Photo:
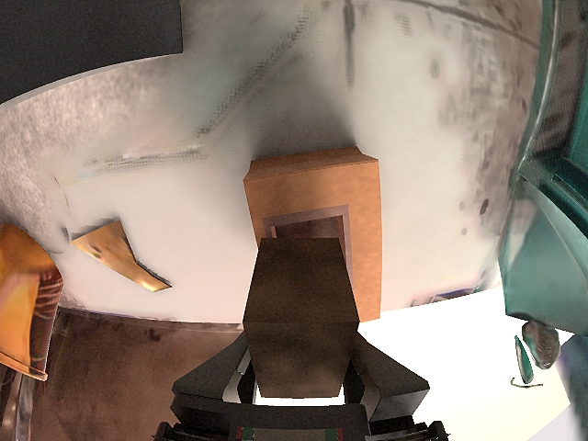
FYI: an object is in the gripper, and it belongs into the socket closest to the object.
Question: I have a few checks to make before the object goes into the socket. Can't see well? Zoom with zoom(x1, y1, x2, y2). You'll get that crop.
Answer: zoom(160, 140, 430, 410)
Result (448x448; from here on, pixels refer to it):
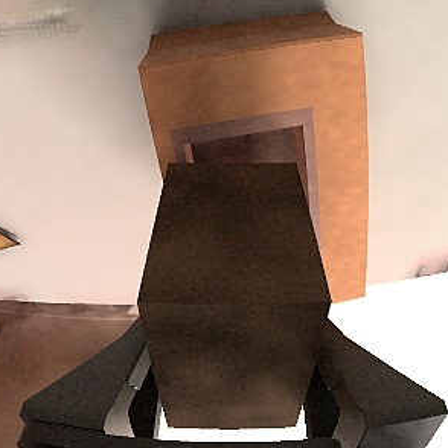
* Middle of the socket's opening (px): [255, 216]
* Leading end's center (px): [231, 240]
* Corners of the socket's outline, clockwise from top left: [183, 144], [303, 125], [313, 273], [214, 290]
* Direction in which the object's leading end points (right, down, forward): [0.01, -0.45, 0.89]
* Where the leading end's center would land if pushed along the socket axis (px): [230, 228]

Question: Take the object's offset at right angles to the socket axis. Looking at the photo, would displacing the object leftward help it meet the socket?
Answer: No

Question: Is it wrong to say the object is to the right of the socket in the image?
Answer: Yes

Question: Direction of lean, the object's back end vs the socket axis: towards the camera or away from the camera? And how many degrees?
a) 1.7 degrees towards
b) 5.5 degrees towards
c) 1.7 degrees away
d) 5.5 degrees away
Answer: d

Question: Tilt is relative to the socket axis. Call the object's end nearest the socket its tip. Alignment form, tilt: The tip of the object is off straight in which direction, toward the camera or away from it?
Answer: The tip is off straight by 5.5° toward the camera.

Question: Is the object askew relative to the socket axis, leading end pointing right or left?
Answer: Right

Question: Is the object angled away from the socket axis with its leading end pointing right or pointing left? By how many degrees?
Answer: 4.9 degrees right

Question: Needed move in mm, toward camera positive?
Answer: 3.8 mm

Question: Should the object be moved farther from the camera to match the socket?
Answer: No

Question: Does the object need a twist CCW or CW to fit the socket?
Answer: It needs an 8.2° twist CCW.
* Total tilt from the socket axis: 7.3 degrees
